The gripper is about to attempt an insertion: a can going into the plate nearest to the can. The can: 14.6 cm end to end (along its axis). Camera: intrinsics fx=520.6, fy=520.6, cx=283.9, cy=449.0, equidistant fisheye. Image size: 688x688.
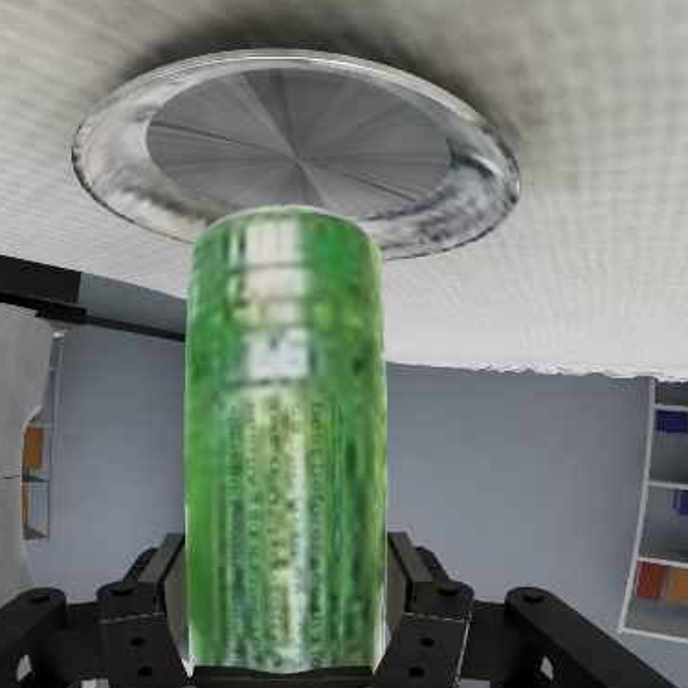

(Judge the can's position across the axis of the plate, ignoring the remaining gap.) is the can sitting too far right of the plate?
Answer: no
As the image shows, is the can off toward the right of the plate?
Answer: No
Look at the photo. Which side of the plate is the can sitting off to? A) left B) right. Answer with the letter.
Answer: A
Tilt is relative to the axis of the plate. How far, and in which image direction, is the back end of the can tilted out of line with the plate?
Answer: 5° to the right
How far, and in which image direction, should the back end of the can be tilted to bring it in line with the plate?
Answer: 5° to the left
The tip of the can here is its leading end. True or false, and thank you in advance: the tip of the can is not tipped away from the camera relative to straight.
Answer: False
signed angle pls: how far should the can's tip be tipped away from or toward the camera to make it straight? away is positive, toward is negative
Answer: -5°
